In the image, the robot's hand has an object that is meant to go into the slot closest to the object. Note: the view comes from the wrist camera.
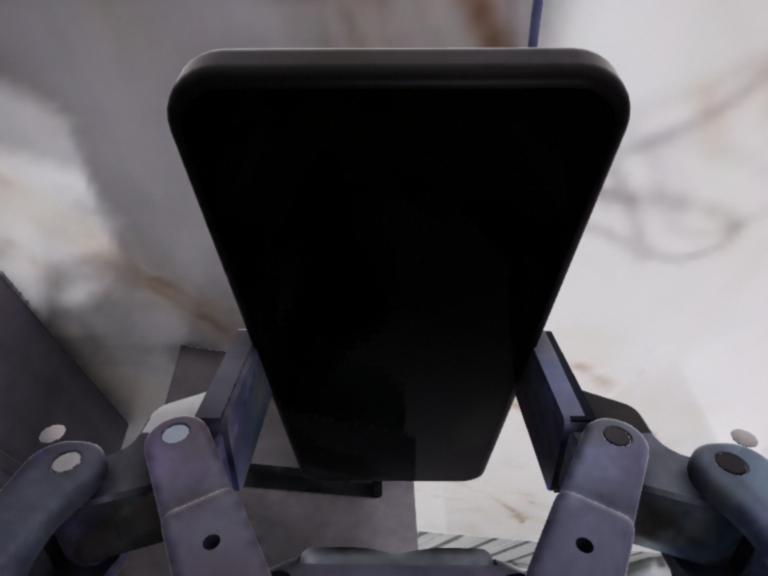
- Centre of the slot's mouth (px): (302, 480)
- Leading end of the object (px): (392, 471)
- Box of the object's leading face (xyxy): [314, 460, 469, 482]
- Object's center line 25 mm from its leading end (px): (392, 447)
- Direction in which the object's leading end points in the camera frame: [0.01, 0.64, 0.77]
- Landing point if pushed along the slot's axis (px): (372, 491)
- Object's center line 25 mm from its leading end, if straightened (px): (415, 448)
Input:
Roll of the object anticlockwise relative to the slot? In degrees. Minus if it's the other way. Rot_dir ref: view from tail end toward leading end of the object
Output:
-2
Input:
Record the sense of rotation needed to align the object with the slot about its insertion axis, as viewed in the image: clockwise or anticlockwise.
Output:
anticlockwise
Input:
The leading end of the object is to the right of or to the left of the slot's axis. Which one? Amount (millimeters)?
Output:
32 mm right
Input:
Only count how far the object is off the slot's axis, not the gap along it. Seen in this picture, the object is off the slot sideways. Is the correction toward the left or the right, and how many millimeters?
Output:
Toward the left, 32 mm
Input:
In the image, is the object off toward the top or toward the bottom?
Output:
Bottom
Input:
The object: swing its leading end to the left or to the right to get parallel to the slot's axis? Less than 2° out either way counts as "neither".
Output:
Left
